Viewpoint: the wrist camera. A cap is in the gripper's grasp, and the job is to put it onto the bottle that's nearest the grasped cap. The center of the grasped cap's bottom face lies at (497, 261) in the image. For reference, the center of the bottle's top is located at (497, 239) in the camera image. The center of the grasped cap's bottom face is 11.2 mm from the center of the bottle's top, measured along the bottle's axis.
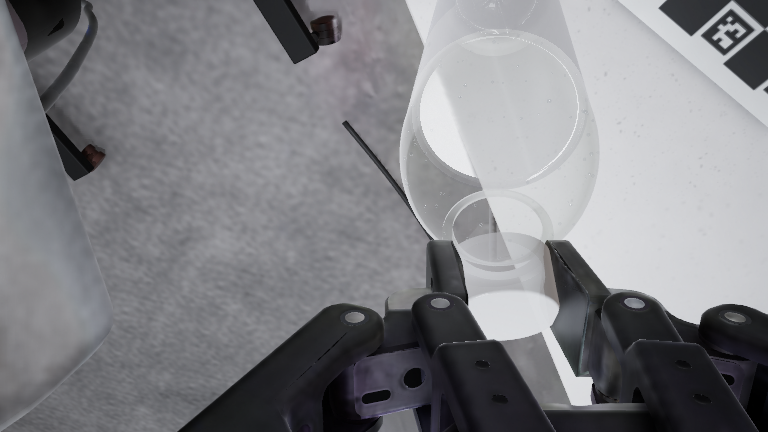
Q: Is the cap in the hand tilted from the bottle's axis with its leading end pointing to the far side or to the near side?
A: Near side
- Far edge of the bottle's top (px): (497, 281)
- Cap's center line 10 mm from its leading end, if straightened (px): (497, 285)
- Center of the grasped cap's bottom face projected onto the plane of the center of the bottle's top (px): (497, 237)
